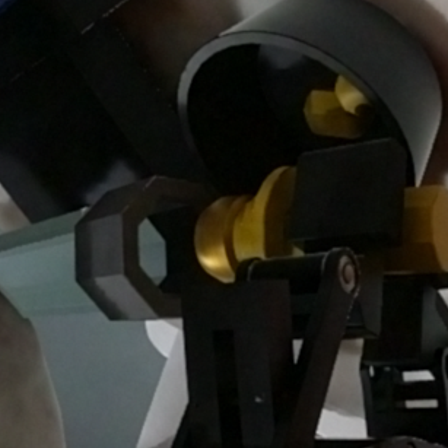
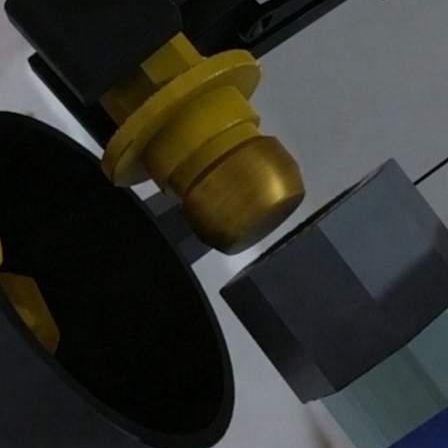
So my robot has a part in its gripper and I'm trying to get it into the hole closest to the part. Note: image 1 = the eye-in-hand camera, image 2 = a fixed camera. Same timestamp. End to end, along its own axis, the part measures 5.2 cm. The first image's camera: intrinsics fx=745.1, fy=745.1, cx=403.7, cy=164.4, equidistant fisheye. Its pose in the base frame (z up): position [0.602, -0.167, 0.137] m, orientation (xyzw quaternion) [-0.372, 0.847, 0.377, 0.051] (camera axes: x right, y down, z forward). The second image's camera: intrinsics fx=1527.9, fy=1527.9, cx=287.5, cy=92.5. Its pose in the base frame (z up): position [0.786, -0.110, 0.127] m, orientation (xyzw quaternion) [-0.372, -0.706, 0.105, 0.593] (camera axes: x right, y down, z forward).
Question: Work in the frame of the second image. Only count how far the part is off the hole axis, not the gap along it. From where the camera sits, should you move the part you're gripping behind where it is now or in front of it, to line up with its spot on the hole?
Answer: In front
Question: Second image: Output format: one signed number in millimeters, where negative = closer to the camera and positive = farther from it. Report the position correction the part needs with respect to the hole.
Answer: -5.8
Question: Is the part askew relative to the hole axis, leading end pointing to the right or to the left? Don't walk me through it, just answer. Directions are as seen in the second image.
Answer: right
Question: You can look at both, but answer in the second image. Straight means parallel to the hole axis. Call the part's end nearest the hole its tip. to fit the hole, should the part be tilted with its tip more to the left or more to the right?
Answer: left
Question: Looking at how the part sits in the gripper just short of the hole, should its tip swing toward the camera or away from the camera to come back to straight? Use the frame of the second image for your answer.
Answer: Its tip should swing 13° away from the camera.
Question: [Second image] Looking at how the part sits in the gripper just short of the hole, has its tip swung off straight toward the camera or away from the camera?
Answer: Its tip has swung 13° toward the camera.
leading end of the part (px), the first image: (215, 240)
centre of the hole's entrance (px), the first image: (180, 247)
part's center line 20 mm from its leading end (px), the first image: (295, 237)
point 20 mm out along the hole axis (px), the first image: (242, 235)
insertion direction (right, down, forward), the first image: [-0.80, 0.19, 0.57]
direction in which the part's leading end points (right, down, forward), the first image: [-0.91, 0.09, 0.40]
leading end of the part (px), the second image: (267, 224)
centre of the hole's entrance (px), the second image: (305, 223)
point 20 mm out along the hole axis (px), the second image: (220, 111)
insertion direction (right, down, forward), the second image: [0.61, 0.80, -0.03]
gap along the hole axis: 3.1 mm
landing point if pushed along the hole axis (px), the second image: (280, 241)
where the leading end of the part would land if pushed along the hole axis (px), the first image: (206, 242)
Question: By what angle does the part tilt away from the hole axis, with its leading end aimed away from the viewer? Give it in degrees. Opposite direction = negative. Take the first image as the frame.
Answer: -12
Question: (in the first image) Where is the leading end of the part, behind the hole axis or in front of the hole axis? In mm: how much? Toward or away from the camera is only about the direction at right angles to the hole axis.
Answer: 7.3 mm behind
